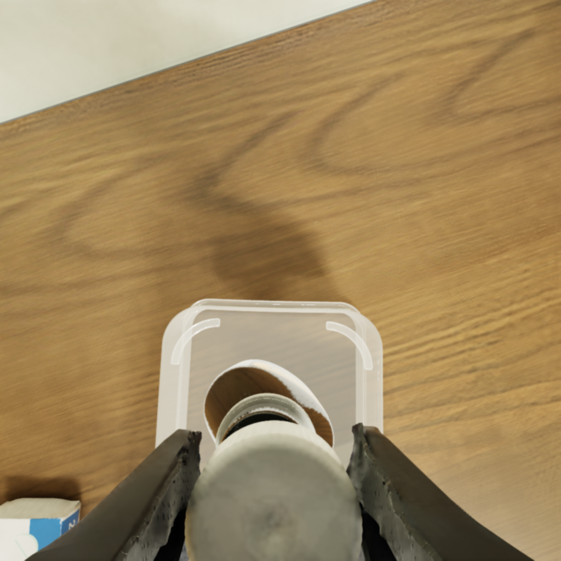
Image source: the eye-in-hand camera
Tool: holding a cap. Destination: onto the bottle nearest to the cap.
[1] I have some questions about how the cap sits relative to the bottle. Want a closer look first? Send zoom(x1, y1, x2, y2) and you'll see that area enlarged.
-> zoom(130, 281, 410, 561)
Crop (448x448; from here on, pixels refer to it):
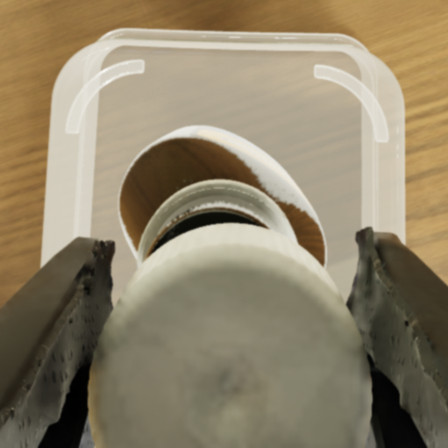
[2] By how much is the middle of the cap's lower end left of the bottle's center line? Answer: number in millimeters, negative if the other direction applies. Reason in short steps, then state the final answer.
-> Leading end at (231, 350), bottle at (216, 287)
Gap along the axis ≈ 27.3 mm
Pushed straight on, it lands at (232, 288)
Its miss has a component of 16.5 px right
Scale that way ≈ 6.19 px/mm
Offset = 16.5 / 6.19 = 2.7 mm
So: -2.7
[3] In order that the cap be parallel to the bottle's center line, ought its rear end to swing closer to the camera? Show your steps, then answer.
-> Leading end at (231, 350)
10 mm back along its center line: (230, 378)
If it were straight, that would be at (230, 383)
The difference has a component of 4.6 px closer to the camera
At about 9.59 px/mm, that's 4.6 / 9.59 = 0.5 mm
Its rear end leans asin(0.5 / 10) = 3° that way, so its leading end points farther from the camera
So: No
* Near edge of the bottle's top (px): (222, 208)
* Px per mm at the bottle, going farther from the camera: 6.4
